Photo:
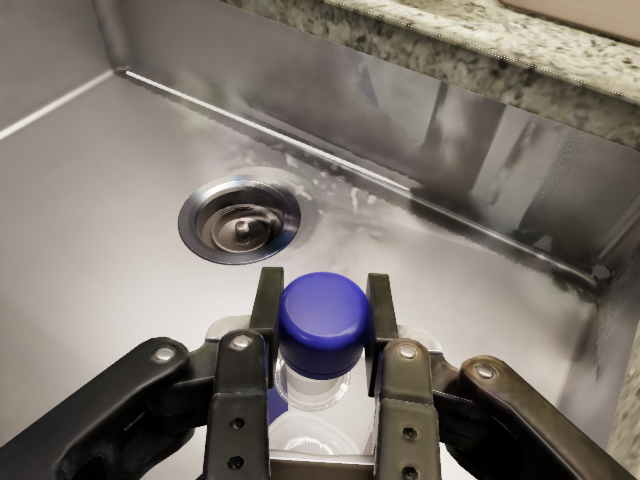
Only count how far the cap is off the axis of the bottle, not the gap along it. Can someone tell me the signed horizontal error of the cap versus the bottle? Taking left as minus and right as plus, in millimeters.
+2.4 mm
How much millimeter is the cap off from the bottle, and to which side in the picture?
2.4 mm to the right
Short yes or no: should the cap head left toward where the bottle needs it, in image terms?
Yes
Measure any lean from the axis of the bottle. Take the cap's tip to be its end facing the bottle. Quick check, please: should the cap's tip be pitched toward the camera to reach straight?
No
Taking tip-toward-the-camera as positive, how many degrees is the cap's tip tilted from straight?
3.4 degrees
